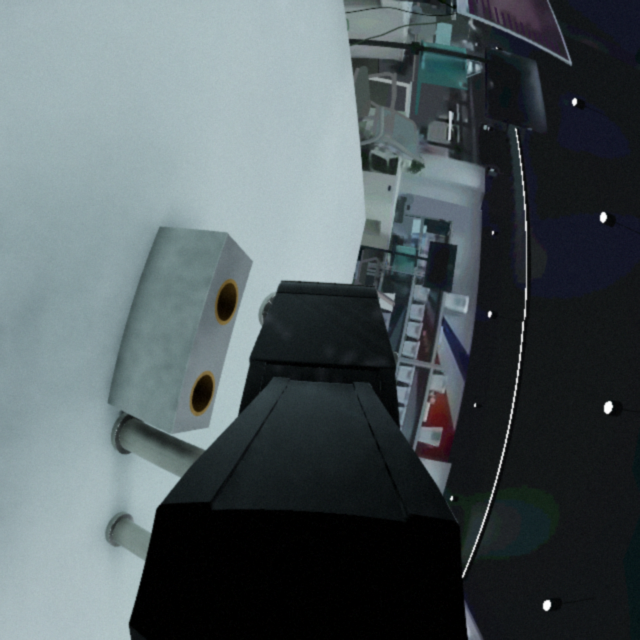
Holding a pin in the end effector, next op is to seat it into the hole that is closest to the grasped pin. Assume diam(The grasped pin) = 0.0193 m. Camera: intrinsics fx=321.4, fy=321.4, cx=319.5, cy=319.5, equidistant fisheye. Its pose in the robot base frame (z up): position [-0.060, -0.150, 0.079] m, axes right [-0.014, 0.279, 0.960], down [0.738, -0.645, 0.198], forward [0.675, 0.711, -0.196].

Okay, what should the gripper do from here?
Swing the pin's rear end 11 degrees toward the top of the picture and 26 degrees further from the camera, pivoting on its leading end. Move the pin 0.6 mm toward the bottom of the picture and 8.7 mm further from the camera. Then slide it straight in.

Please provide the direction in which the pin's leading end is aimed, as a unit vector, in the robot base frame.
[0.15, 0.44, -0.88]

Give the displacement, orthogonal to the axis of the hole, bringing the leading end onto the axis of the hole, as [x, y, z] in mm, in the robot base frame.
[6.5, 5.9, 0.0]

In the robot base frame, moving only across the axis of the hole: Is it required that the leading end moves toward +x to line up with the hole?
yes

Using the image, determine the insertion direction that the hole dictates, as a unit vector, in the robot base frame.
[0.00, 0.00, -1.00]
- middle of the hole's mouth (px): (227, 302)
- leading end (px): (274, 310)
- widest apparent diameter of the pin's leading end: 41 px
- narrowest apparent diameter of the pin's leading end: 28 px
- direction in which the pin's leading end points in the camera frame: [-0.73, -0.35, 0.59]
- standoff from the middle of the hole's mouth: 30.2 mm
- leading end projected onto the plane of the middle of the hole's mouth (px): (219, 299)
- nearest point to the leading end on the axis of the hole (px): (279, 312)
